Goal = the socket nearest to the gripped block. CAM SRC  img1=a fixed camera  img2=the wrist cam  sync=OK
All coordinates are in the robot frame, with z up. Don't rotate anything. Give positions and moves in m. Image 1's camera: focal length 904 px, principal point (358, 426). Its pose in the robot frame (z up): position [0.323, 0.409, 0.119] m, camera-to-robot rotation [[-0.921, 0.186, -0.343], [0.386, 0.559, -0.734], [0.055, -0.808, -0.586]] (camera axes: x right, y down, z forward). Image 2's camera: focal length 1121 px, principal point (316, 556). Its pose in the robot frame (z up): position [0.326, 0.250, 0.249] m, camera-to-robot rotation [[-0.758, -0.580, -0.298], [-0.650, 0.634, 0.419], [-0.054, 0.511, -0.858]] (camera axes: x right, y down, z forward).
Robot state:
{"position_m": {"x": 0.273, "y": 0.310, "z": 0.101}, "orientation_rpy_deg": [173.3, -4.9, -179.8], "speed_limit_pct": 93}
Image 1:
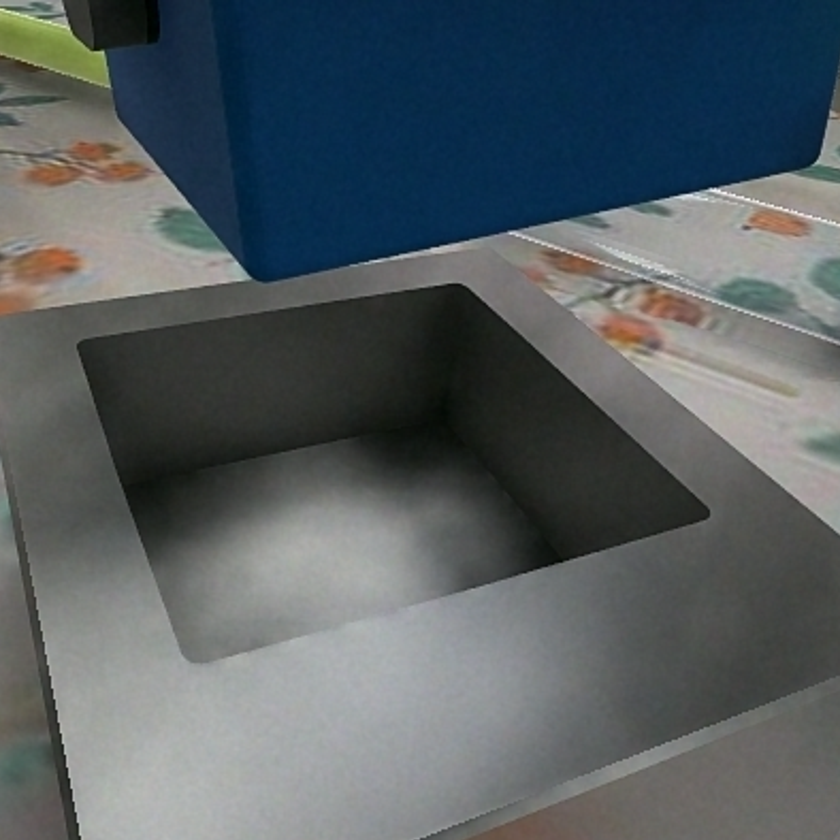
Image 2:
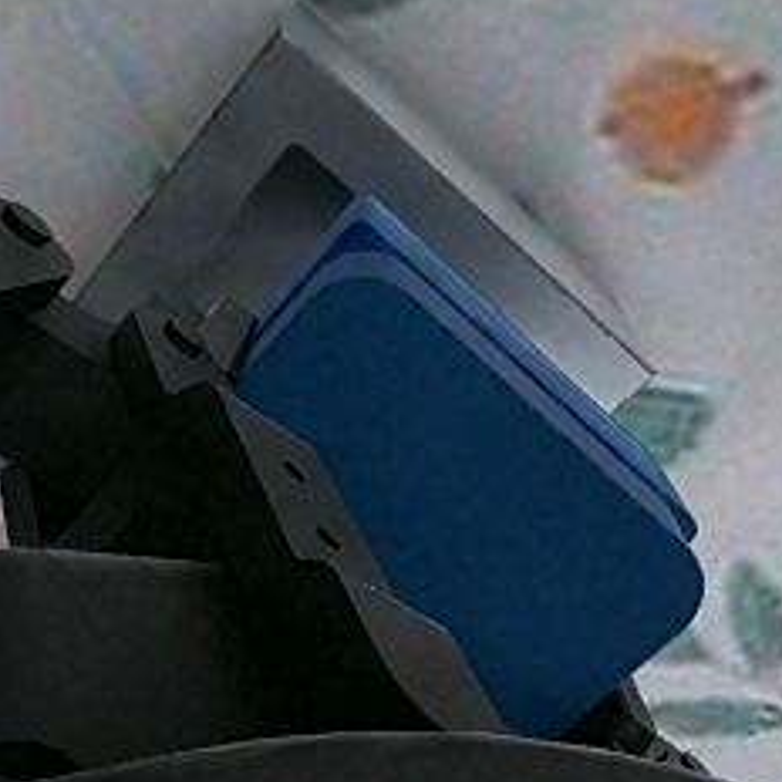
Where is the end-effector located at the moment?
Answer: {"x": 0.273, "y": 0.310, "z": 0.101}

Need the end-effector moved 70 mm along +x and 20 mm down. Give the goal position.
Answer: {"x": 0.343, "y": 0.310, "z": 0.081}
